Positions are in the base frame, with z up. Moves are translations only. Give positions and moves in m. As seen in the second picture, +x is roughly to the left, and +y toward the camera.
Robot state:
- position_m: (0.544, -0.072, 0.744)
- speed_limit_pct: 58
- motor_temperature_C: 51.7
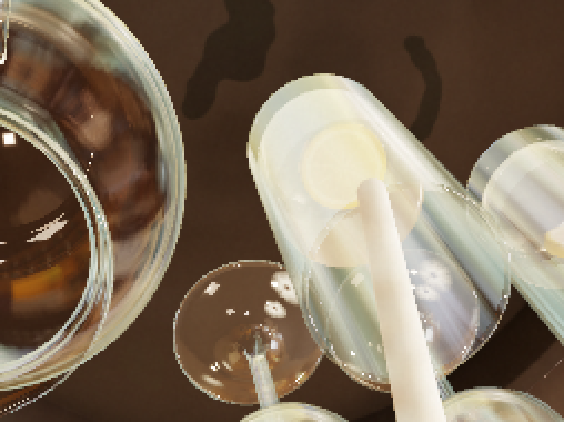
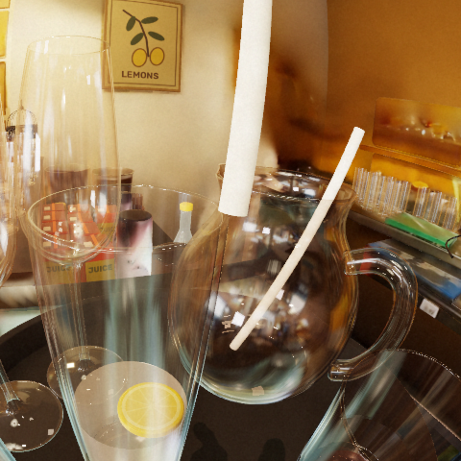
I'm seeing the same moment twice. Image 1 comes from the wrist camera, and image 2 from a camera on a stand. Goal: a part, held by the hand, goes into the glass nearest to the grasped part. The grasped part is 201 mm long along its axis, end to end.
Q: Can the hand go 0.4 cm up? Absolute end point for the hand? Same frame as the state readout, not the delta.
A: (0.544, -0.072, 0.748)

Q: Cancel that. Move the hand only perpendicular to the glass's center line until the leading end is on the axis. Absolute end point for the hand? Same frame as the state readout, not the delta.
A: (0.574, -0.080, 0.744)
